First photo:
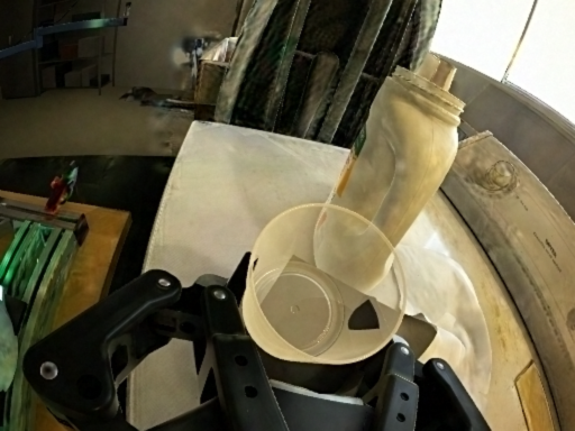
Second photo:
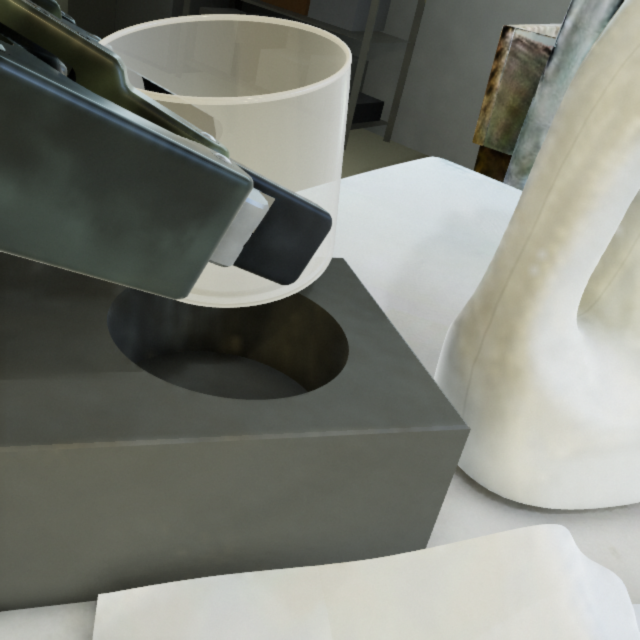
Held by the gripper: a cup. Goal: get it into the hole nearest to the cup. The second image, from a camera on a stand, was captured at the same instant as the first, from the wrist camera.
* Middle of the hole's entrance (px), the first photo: (326, 343)
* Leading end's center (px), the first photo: (294, 309)
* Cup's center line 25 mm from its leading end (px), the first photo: (308, 299)
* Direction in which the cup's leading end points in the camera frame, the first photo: [-0.25, 0.55, 0.80]
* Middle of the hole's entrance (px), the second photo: (231, 327)
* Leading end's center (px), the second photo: (232, 254)
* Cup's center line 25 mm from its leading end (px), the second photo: (228, 177)
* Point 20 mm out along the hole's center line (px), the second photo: (243, 261)
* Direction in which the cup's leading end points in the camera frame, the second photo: [-0.03, 0.80, 0.60]
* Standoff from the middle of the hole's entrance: 8 mm
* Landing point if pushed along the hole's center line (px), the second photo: (228, 278)
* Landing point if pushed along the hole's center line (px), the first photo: (290, 315)

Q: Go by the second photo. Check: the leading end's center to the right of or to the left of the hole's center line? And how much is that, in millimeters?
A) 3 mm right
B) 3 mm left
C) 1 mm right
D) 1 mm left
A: B

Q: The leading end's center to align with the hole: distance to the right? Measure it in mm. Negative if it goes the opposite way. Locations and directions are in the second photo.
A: 3

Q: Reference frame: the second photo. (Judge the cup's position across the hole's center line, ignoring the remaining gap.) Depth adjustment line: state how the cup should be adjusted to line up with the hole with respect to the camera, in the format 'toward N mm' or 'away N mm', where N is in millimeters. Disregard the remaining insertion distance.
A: toward 28 mm

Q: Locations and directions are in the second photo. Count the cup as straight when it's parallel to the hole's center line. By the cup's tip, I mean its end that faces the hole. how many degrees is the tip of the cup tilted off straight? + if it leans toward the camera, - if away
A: -7°

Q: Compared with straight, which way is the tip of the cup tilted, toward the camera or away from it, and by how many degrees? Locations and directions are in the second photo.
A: Away from the camera, 7°

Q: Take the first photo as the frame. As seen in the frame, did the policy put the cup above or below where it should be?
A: Above

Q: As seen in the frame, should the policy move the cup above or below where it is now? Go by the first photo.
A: Below

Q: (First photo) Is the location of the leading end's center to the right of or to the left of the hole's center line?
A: Left

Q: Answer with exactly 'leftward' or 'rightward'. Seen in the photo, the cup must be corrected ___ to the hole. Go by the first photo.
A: rightward
